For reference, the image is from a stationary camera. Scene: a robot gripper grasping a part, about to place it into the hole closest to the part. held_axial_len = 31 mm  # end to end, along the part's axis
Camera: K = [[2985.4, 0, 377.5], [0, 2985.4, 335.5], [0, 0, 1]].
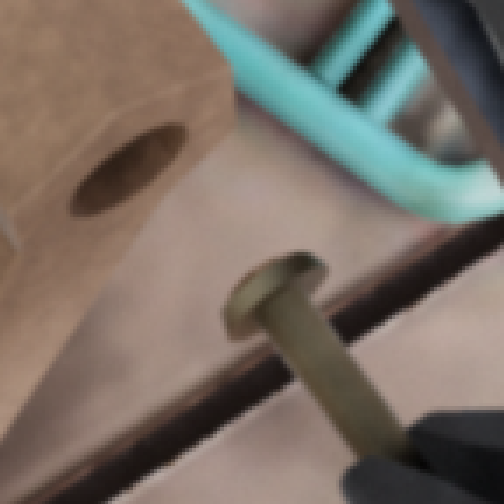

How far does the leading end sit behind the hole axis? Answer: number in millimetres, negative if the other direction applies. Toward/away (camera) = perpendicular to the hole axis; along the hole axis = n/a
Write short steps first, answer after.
Leading end at [258, 275], hole at [128, 171]
Gap along the axis ≈ 15.0 mm
Pushed straight in, it lands at [154, 139]
Its miss has a component of 9.9 px toward the viewer
Scale that way ≈ 3.81 px/mm
Offset = 9.9 / 3.81 = 2.6 mm
Answer: -2.6
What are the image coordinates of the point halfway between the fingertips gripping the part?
[415, 500]
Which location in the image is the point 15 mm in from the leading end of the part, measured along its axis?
[363, 418]
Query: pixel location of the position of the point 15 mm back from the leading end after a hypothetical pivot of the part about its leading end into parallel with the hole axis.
[365, 416]
